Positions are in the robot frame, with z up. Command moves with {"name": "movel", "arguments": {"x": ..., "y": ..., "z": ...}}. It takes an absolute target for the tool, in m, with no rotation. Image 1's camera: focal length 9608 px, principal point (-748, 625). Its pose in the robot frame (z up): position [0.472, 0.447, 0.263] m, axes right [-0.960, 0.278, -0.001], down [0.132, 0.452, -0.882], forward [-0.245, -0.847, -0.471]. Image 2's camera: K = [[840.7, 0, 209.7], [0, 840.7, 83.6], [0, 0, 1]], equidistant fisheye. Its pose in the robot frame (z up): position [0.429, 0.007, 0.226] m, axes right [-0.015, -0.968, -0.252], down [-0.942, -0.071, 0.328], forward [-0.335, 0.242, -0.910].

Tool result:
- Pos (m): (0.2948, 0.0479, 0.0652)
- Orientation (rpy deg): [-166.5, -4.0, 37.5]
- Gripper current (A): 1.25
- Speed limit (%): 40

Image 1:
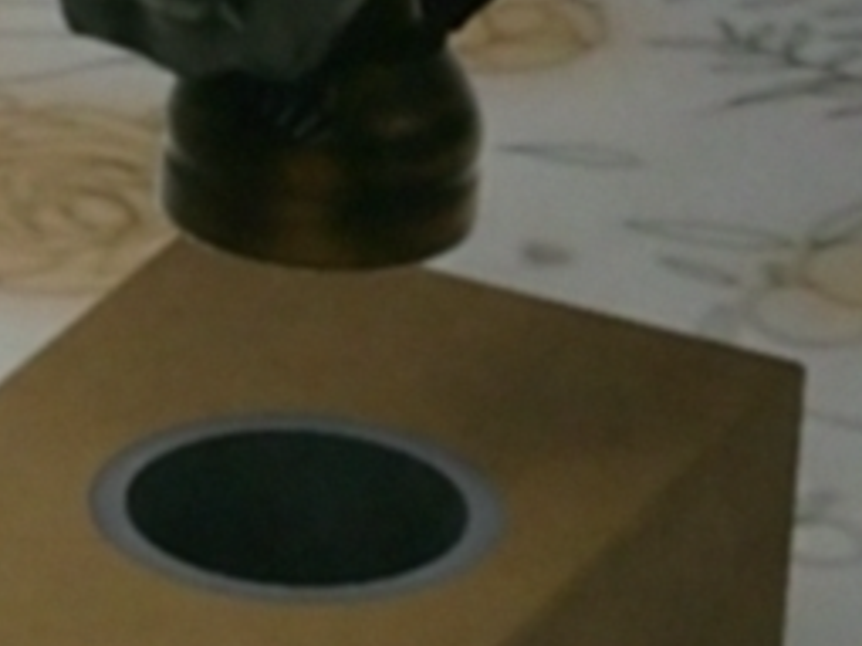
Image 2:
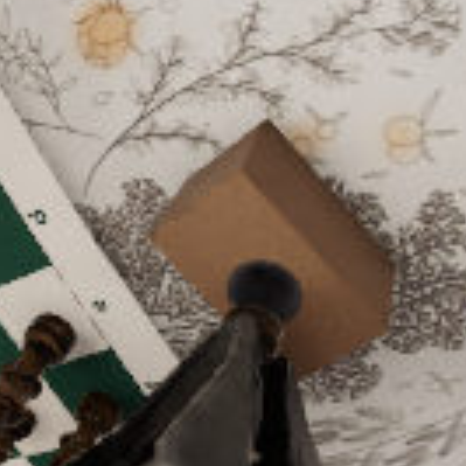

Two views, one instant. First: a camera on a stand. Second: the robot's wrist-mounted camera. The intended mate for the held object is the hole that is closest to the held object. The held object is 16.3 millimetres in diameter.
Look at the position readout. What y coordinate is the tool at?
0.0479
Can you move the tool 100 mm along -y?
{"name": "movel", "arguments": {"x": 0.2948, "y": -0.0521, "z": 0.0652}}
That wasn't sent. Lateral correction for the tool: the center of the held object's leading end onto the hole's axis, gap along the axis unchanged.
{"name": "movel", "arguments": {"x": 0.2950, "y": 0.0479, "z": 0.0652}}
